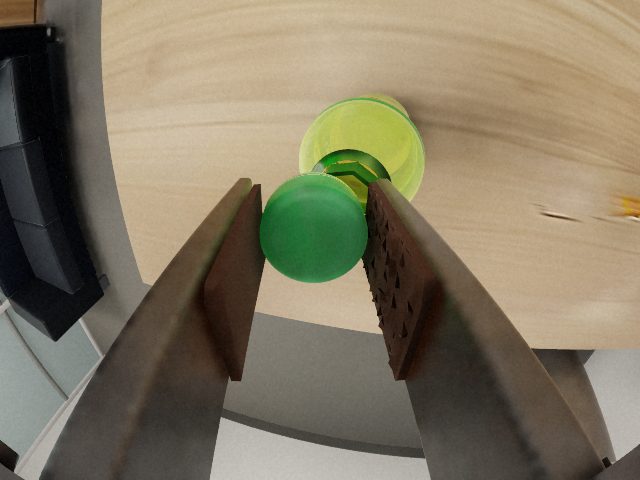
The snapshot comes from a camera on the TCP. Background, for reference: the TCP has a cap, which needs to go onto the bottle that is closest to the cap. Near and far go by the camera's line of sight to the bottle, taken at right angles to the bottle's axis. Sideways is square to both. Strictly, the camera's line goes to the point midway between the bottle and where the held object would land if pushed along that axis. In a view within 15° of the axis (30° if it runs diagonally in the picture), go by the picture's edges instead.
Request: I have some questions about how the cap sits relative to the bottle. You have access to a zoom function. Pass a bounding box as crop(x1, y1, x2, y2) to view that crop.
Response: crop(220, 120, 400, 300)
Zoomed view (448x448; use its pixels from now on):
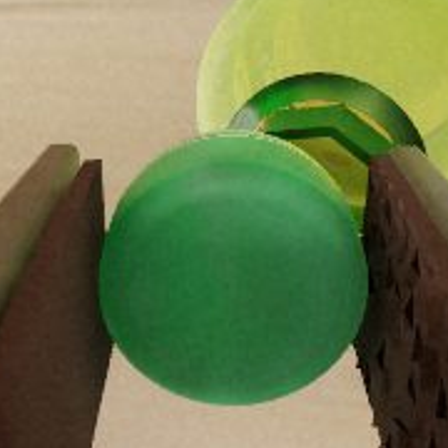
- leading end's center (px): [232, 243]
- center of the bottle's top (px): [309, 211]
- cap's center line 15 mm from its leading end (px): [233, 299]
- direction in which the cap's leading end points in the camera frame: [-0.02, -0.46, 0.89]
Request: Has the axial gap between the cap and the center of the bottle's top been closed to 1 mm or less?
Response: no
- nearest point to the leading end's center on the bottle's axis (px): [294, 245]
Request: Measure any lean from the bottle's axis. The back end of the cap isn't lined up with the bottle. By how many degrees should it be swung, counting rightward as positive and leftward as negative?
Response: -12°
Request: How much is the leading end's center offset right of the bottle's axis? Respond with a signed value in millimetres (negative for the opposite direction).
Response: -6.9
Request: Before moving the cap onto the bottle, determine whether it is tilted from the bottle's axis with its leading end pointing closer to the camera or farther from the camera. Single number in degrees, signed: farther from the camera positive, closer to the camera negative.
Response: 7
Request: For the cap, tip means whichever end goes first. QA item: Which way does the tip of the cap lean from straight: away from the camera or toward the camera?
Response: The tip leans 7° away from the camera.
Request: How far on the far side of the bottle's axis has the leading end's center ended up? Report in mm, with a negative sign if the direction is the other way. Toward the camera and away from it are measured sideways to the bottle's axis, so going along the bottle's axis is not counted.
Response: 3.5
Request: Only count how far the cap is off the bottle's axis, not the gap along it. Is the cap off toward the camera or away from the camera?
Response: away from the camera
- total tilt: 14 degrees
